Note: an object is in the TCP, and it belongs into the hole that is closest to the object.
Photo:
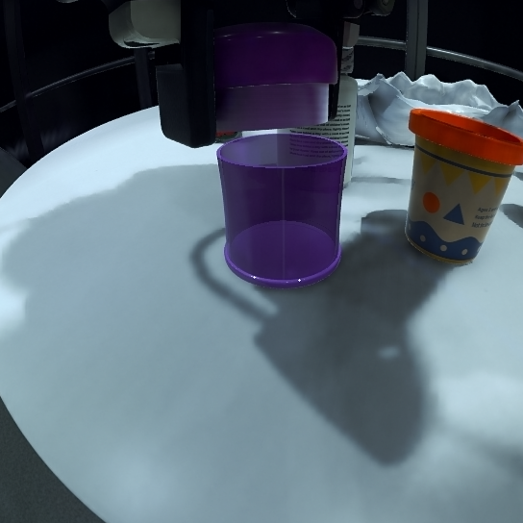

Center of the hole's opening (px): [281, 147]
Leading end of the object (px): [262, 121]
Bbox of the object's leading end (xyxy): [197, 114, 328, 132]
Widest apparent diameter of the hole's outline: 123 px
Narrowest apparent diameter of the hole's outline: 32 px
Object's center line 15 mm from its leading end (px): [259, 74]
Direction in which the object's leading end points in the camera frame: [0.06, 0.81, 0.58]
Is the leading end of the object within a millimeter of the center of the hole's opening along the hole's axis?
No
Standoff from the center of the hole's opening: 10 mm
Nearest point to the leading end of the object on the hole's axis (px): [281, 118]
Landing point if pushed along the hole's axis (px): [263, 151]
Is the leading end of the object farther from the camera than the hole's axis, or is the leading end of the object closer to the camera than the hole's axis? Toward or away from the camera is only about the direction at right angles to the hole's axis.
Closer
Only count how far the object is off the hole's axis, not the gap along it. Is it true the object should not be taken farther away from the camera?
No
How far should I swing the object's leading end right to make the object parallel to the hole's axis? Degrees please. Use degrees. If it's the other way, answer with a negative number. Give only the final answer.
-2
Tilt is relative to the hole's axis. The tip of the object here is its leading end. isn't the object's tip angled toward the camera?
yes
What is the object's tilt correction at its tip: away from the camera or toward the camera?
The tip needs 4° away from the camera.
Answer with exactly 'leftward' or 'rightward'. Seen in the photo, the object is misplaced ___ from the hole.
leftward
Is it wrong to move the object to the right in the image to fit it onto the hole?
No
